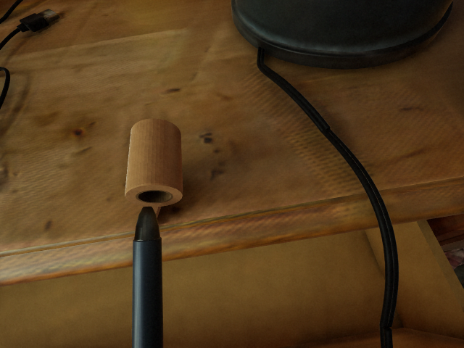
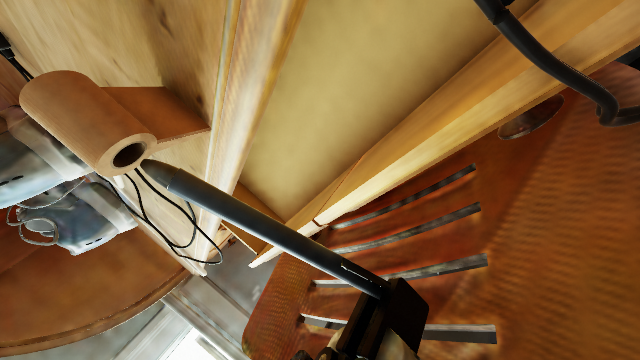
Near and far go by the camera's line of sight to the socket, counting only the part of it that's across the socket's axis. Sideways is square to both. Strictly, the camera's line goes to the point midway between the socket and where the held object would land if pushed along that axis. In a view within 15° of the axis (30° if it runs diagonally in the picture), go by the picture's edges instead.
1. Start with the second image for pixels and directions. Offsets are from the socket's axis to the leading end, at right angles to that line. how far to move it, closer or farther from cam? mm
closer, 3.9 mm

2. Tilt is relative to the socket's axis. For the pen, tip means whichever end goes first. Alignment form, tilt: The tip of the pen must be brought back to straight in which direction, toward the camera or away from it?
The tip must be brought back 7° away from the camera.

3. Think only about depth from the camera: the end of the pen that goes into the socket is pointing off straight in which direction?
Toward the camera

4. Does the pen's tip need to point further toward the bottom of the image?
No

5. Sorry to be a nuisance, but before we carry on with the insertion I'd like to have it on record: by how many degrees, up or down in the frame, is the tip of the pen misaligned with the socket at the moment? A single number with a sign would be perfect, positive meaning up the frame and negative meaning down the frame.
-14°

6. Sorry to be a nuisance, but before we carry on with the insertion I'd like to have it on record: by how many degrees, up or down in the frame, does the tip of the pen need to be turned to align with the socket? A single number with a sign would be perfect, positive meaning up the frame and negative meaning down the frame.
+14°
